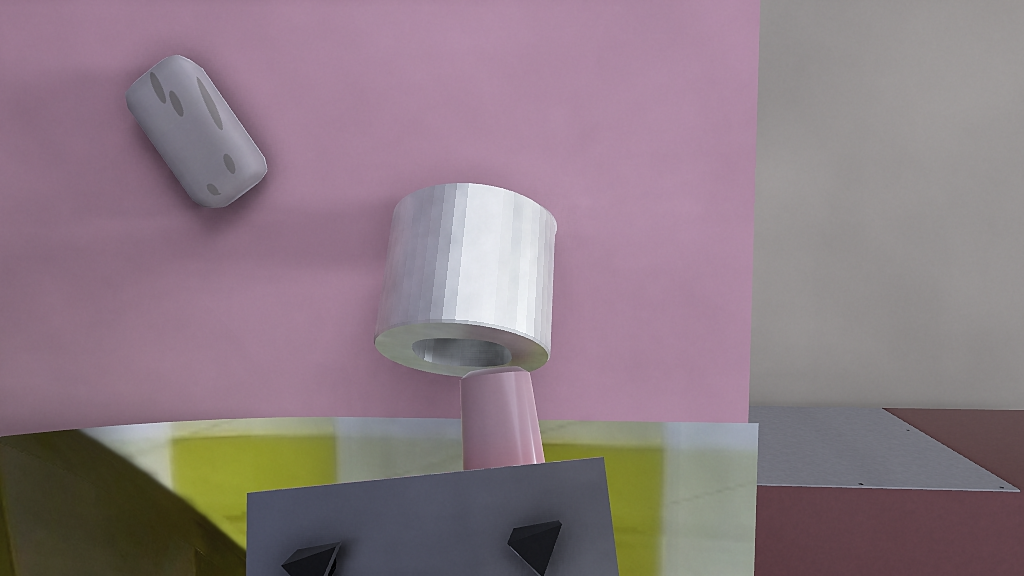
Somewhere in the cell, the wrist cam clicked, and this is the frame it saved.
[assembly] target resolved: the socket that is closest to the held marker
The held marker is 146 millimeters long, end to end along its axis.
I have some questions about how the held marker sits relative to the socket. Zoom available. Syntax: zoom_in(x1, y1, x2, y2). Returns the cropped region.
zoom_in(330, 280, 590, 540)
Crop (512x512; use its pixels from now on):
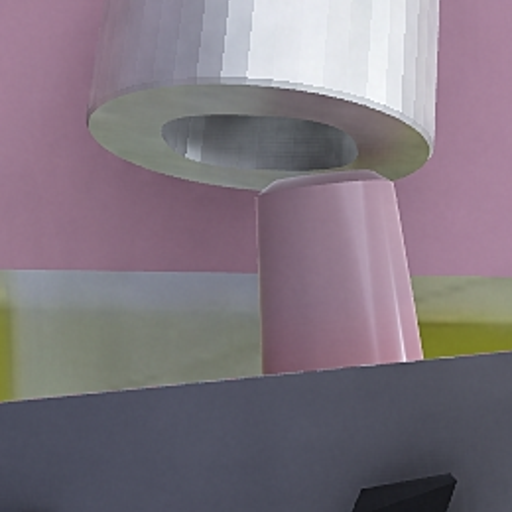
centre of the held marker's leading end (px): x=323, y=178
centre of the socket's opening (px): x=260, y=144
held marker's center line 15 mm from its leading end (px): x=337, y=310
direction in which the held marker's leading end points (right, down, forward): [-0.11, -0.96, 0.24]
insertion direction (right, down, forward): [0.06, -0.91, 0.40]
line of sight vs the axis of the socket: 72.4 degrees
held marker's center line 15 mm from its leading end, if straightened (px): x=314, y=308
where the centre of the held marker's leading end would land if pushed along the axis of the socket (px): x=325, y=155

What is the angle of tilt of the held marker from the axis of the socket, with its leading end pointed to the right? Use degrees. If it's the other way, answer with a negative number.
-10.4

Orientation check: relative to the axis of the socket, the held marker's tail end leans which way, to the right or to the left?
right

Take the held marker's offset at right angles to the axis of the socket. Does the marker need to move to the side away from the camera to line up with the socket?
No

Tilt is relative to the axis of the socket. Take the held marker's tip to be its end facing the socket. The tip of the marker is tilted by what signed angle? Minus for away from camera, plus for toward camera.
+9.1°
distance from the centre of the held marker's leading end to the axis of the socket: 8 mm
